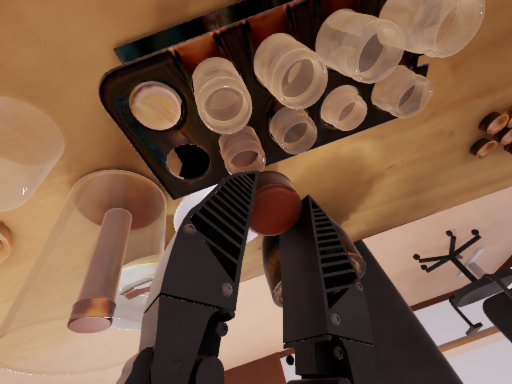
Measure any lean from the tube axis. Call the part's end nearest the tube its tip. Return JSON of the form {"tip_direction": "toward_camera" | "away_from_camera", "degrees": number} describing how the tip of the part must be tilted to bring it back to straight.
{"tip_direction": "toward_camera", "degrees": 14.8}
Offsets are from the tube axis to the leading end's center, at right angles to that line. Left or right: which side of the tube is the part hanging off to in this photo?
right
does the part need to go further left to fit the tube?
yes
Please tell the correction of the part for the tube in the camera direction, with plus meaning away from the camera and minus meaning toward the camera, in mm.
+2.0 mm
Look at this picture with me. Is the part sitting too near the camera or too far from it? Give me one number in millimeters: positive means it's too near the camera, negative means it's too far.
+2.0 mm
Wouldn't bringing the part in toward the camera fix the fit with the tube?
No
